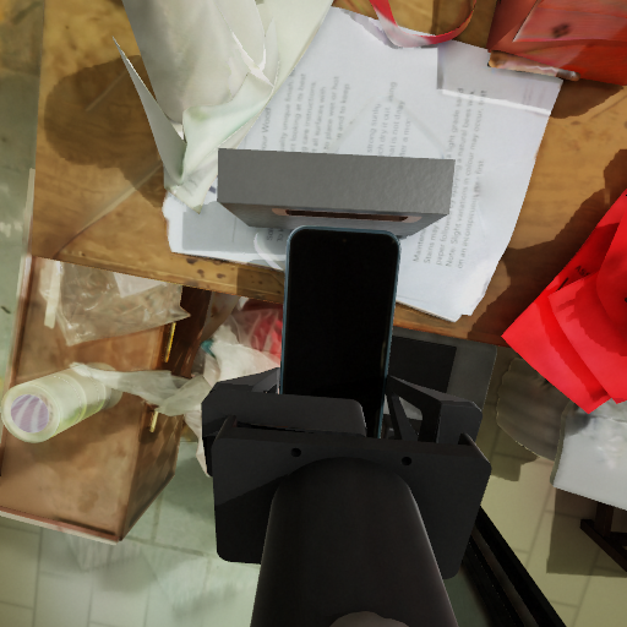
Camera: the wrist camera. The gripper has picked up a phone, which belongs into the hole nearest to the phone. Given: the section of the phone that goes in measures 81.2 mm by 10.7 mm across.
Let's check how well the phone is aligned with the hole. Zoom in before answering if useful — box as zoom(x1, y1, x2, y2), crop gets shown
zoom(180, 130, 430, 380)
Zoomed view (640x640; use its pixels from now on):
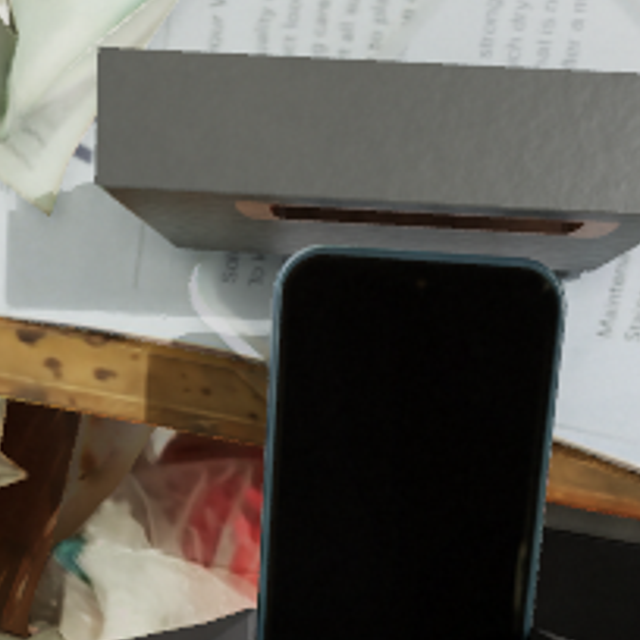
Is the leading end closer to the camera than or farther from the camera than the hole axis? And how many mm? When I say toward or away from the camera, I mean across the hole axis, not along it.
Unclear from this view: somewhere between 9.0 mm closer and 5.0 mm farther. A closer look or another angle would help.
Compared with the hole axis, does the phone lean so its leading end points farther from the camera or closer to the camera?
Closer
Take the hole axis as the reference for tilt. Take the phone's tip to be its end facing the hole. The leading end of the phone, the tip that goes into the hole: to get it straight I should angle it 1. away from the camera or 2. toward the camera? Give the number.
1
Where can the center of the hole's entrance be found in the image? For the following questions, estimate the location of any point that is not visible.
(423, 220)
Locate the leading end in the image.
(421, 252)
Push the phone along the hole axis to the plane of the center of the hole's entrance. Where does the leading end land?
(424, 220)
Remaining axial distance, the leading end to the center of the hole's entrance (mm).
8.6 mm
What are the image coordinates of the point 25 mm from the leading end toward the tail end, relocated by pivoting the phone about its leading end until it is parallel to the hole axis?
(415, 343)
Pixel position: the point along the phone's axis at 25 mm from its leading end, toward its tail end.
(414, 343)
